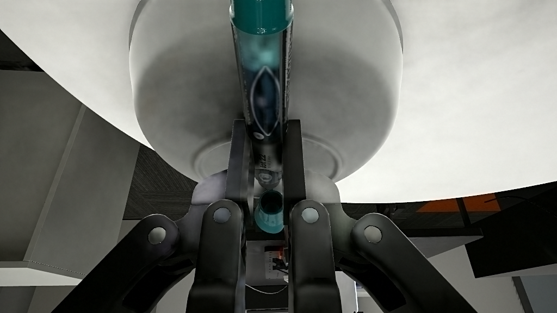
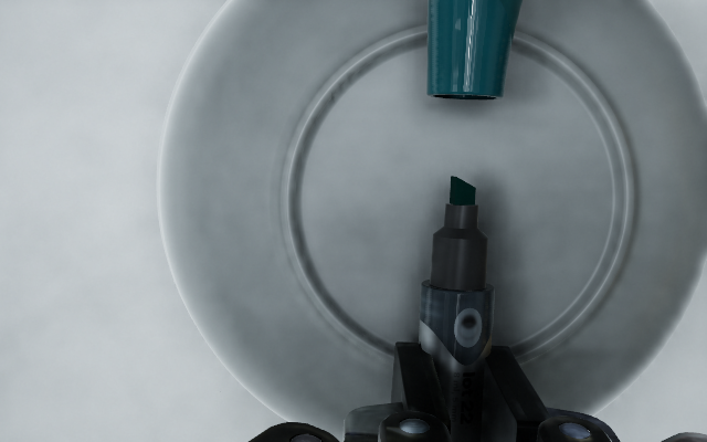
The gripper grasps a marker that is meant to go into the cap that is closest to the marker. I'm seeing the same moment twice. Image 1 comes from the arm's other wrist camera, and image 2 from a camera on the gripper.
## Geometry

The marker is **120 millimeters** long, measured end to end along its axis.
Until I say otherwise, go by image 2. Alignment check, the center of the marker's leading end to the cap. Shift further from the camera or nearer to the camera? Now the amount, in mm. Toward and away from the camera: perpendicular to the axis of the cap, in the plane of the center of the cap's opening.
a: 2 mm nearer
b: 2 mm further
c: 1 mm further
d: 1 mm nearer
a
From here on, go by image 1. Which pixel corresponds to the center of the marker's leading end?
(270, 188)
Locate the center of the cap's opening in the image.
(271, 202)
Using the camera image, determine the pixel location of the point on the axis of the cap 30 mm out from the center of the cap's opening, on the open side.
(271, 182)
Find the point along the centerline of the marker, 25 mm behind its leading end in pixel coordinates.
(270, 168)
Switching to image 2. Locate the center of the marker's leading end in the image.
(460, 176)
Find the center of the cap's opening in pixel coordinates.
(464, 97)
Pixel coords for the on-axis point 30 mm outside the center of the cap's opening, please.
(456, 235)
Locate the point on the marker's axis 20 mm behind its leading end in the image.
(455, 266)
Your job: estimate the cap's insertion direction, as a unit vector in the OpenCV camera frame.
[0.05, -0.99, -0.11]
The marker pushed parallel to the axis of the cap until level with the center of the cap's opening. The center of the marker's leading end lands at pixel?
(465, 97)
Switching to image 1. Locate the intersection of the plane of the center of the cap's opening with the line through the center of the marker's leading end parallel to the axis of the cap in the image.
(271, 199)
